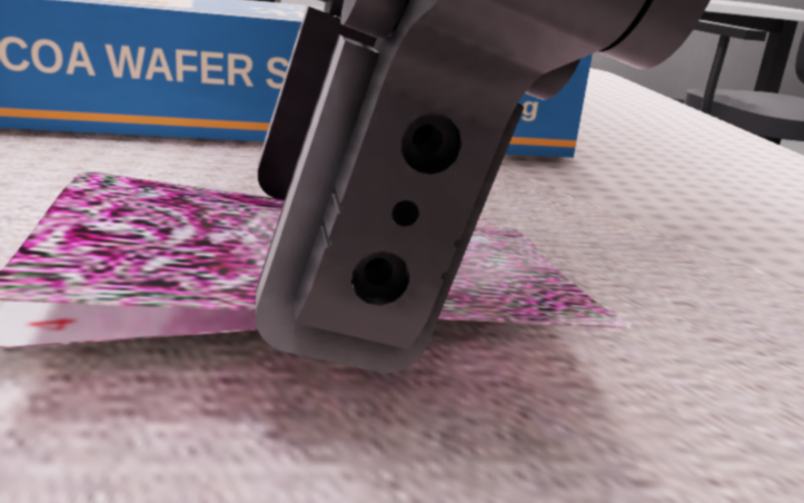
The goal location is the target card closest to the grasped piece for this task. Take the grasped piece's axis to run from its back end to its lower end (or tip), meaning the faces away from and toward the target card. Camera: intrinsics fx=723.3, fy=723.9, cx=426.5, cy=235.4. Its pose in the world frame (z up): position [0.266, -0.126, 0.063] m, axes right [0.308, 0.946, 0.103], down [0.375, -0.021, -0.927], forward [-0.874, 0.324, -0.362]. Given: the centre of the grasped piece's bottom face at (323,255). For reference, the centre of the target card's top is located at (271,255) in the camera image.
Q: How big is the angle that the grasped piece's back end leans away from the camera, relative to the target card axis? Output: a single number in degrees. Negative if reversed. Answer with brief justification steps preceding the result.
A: If it were straight, the grasped piece would be seen about 67° from end-on
It's seen about 71° from end-on
Its back end leans 71 - 67 = 4° away from the camera, so its lower end points toward the camera
=> 4
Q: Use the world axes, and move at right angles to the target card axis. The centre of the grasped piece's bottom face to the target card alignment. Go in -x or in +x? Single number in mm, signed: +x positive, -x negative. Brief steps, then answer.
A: Move right ≈ -9.1 mm, along [0.16, 0.99, 0.00]
Move away from the camera ≈ 18.3 mm, along [-0.99, 0.16, 0.00]
x: -9.1 × 0.16 + 18.3 × -0.99 = -19.6 mm
=> -19.6
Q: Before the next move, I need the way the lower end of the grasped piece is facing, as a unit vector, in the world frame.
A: [0.06, -0.10, -0.99]
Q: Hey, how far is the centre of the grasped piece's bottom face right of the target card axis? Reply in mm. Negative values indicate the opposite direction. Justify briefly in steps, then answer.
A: Lower end at (323,255), target card at (271,255)
Gap along the axis ≈ 8.3 mm
Pushed straight on, it lands at (320,299)
Its miss has a component of 50.2 px right
Scale that way ≈ 5.53 px/mm
Offset = 50.2 / 5.53 = 9.1 mm
=> 9.1
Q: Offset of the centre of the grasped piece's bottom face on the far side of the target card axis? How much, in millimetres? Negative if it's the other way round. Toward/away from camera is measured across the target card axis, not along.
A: -18.3
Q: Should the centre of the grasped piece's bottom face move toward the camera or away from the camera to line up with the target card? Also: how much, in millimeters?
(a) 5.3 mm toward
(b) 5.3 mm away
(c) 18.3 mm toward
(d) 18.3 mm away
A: d
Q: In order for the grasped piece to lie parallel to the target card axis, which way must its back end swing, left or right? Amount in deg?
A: 5° left
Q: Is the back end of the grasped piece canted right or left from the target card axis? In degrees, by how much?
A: 5° right
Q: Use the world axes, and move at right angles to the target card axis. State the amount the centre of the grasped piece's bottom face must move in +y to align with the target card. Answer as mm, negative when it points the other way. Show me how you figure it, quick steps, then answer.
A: Move right ≈ -9.1 mm, along [0.16, 0.99, 0.00]
Move away from the camera ≈ 18.3 mm, along [-0.99, 0.16, 0.00]
y: -9.1 × 0.99 + 18.3 × 0.16 = -6.1 mm
=> -6.1
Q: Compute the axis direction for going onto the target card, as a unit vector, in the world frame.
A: [0.00, 0.00, -1.00]
